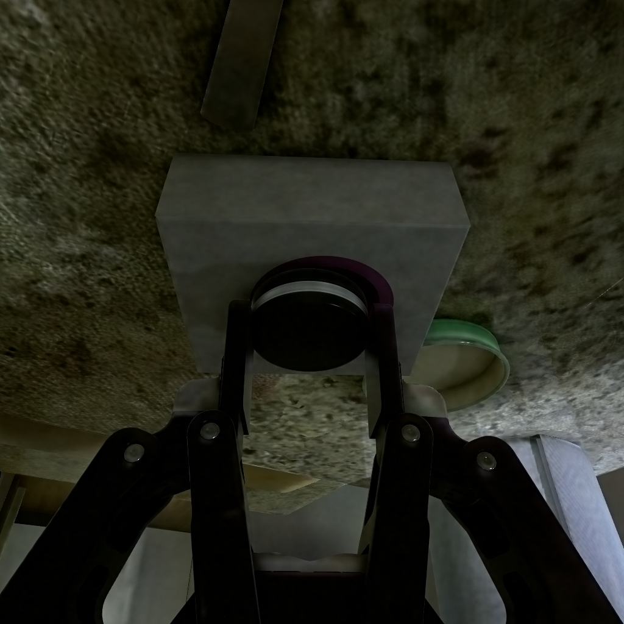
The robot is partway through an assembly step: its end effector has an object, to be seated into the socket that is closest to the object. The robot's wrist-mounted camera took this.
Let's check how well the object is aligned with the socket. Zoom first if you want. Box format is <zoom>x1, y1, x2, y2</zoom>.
<zoom>190, 190, 410, 410</zoom>
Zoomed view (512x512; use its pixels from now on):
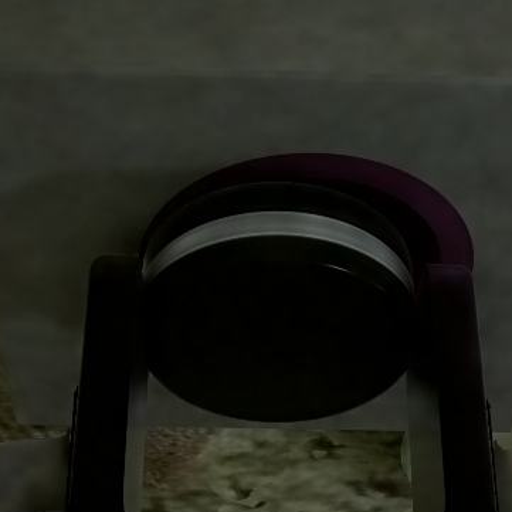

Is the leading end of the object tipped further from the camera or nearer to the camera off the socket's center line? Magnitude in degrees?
further, 1°

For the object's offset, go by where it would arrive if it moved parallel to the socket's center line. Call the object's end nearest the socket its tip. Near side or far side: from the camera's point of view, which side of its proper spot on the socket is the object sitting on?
Near side

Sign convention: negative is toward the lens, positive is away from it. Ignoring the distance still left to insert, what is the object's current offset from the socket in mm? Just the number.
-2.9

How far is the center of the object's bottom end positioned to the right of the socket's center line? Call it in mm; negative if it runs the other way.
-4.3

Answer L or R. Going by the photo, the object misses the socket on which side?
L
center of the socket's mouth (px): (305, 272)
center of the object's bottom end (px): (277, 273)
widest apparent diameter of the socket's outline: 272 px
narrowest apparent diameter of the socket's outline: 173 px
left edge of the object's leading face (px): (144, 275)
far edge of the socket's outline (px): (306, 351)
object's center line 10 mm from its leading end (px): (277, 327)
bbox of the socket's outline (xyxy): [169, 177, 441, 351]
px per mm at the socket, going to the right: 6.5
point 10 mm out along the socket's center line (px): (307, 325)
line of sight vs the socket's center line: 51°
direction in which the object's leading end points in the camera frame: [0.00, -0.77, 0.64]
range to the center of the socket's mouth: 16.6 cm
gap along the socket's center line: 2.4 mm
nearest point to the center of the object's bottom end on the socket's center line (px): (306, 285)
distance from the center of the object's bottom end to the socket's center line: 5.2 mm
